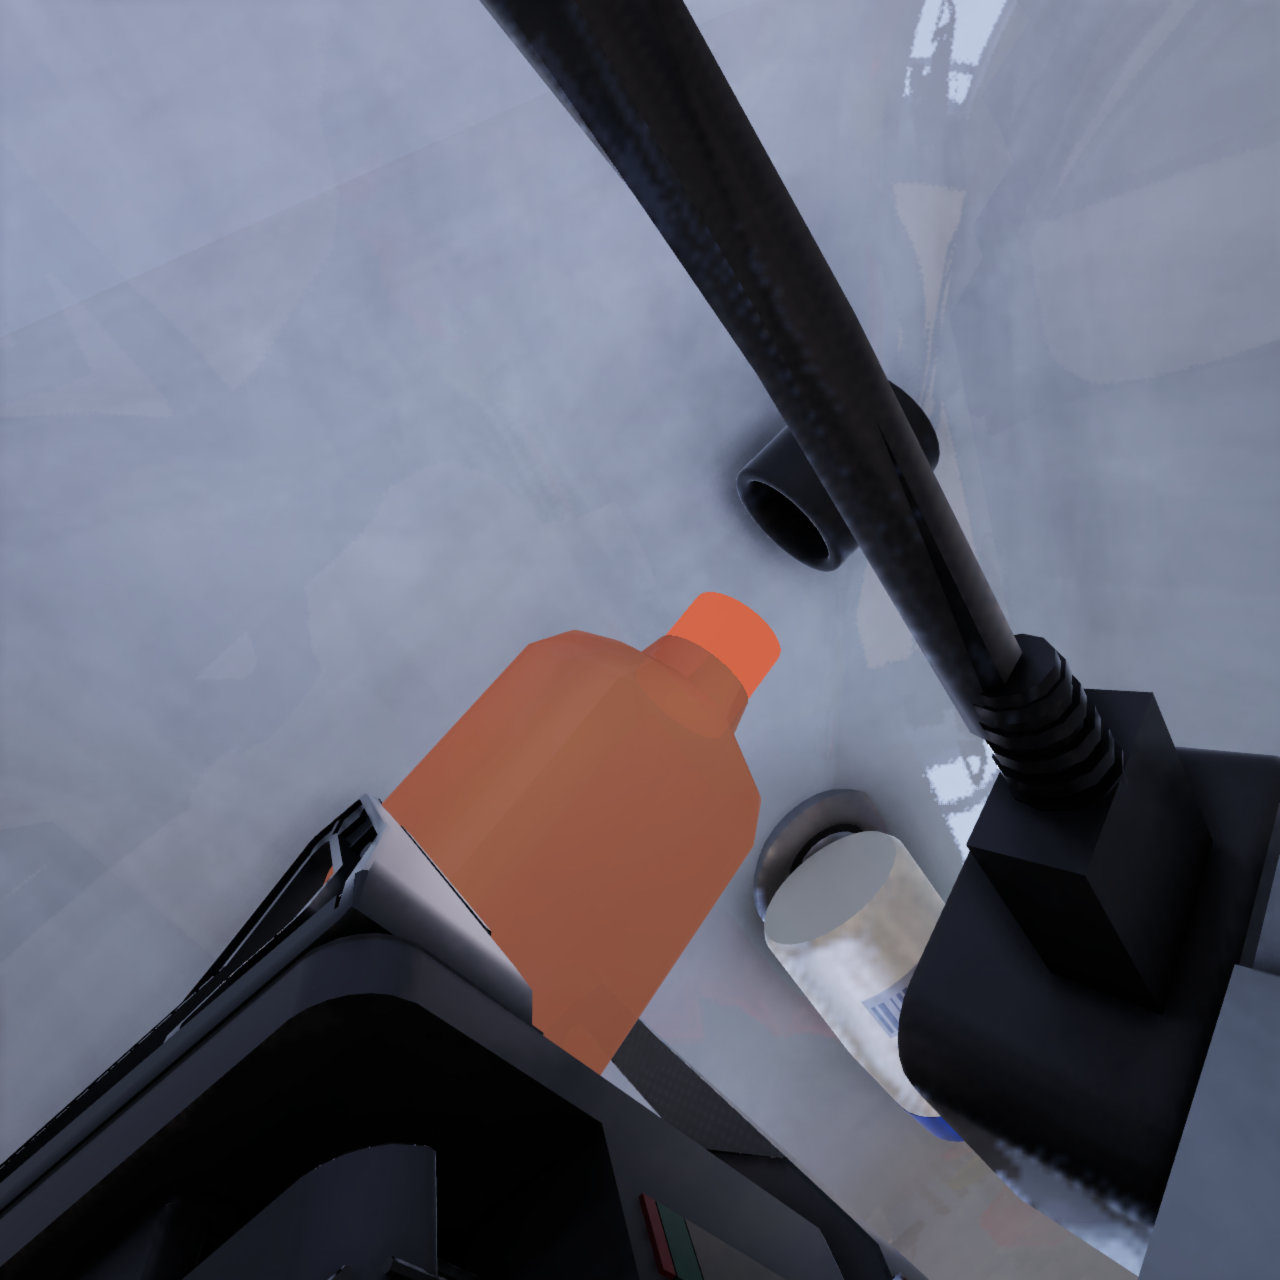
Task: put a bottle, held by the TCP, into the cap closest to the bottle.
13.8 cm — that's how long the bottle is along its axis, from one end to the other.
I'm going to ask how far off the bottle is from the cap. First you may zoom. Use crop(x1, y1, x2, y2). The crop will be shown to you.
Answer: crop(320, 360, 990, 1030)
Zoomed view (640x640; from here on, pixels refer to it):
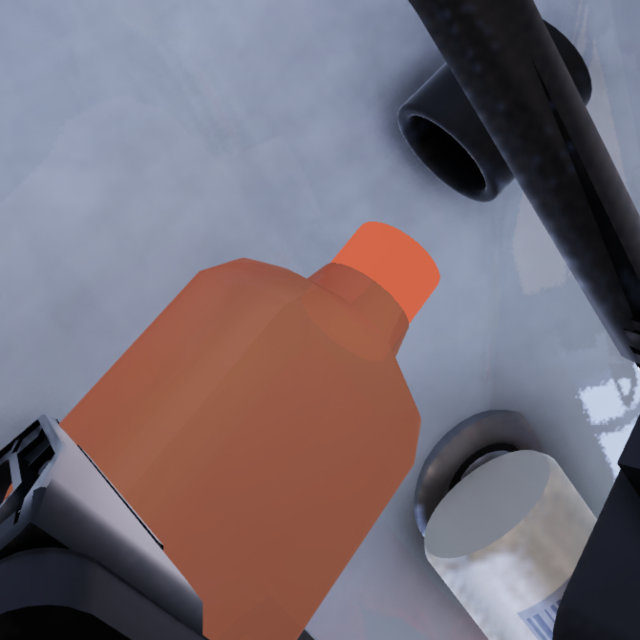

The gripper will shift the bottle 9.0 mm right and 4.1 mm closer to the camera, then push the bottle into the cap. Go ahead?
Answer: No. That move goes the wrong way. Swing the bottle's rear end 6° left and 16° farther from the camera, pivoting on its leading end. Shift the bottle 9.0 mm left and 4.1 mm closer to the camera. Then push it straight in.

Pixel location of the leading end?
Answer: x=398, y=256

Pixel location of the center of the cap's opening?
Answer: x=443, y=156

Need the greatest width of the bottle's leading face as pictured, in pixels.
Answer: 97

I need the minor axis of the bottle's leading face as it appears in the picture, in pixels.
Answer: 43

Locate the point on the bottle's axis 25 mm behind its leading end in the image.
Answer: x=336, y=335

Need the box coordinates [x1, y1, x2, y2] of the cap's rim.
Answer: [405, 116, 484, 194]

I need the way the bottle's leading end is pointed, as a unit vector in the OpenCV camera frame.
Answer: [0.60, -0.72, 0.35]

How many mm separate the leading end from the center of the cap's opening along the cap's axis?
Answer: 23.6 mm

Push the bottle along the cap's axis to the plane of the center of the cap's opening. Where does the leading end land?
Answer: x=466, y=187
